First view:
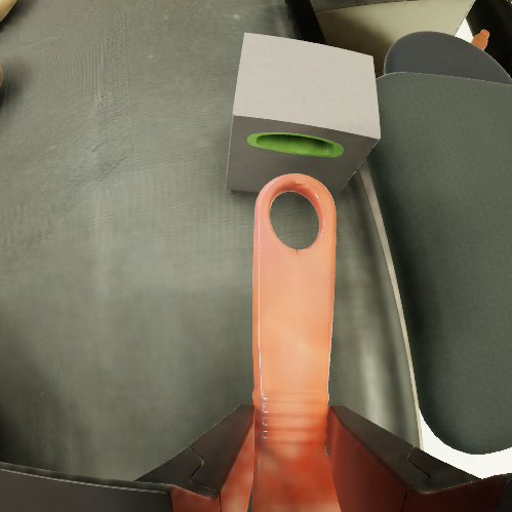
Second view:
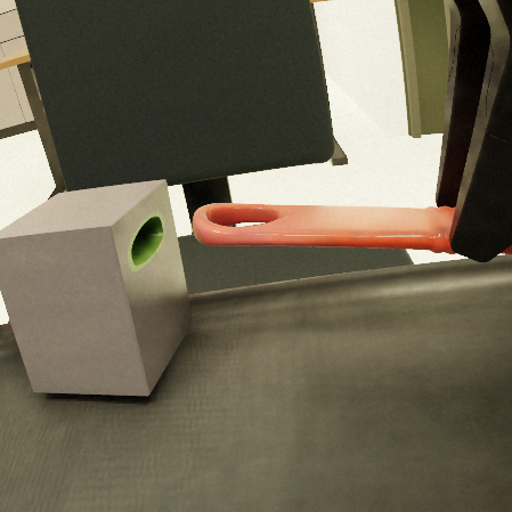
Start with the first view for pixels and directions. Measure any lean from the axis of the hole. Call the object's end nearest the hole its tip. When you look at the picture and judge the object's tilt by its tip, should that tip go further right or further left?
The tip should go further right.
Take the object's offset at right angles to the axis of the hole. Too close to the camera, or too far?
Too close.
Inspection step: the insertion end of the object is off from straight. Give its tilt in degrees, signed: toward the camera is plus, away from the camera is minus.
5°
